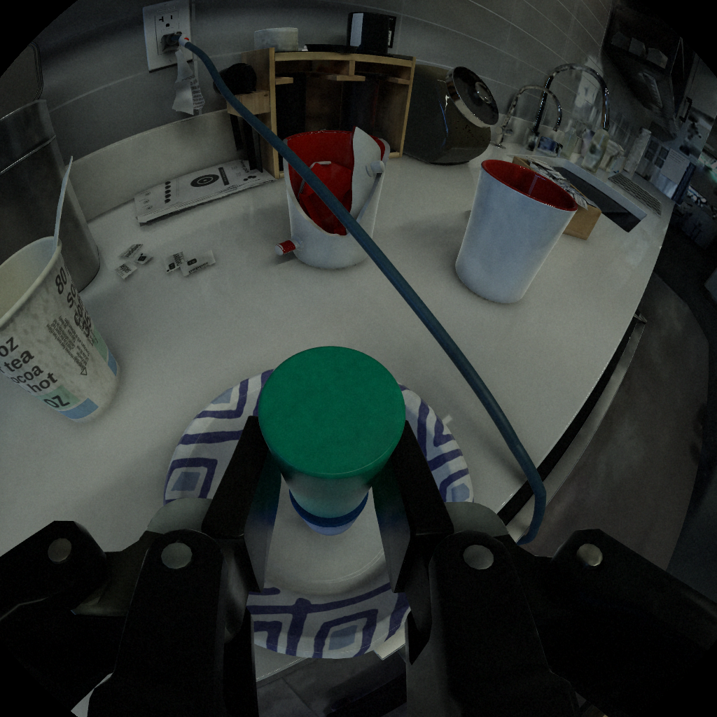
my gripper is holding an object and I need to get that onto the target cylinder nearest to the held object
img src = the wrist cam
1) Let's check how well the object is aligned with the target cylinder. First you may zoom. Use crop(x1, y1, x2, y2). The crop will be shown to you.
crop(220, 360, 440, 580)
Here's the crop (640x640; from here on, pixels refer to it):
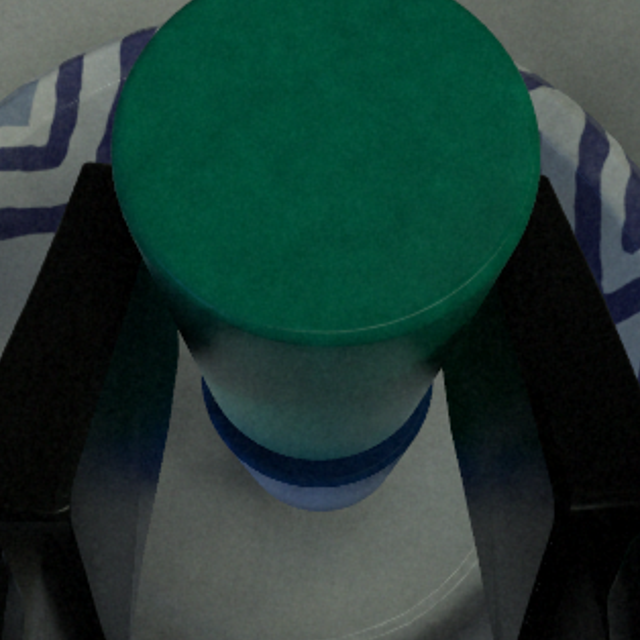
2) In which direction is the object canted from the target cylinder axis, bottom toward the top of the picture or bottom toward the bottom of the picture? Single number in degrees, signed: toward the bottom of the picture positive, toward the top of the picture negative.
0
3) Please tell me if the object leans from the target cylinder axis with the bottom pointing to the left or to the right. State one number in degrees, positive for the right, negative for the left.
-1
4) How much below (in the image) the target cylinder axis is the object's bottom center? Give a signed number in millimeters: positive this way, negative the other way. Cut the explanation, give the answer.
-2.6
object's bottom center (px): (317, 349)
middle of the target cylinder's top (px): (317, 372)
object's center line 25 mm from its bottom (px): (319, 291)
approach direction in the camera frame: [-0.08, 0.58, 0.81]
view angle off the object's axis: 13 deg
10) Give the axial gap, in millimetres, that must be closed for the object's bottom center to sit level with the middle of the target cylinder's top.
Unclear from nearly end-on: roughly 0 to 11 mm. A side view would settle it.
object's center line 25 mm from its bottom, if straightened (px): (315, 291)
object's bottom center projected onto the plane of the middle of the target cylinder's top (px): (317, 352)
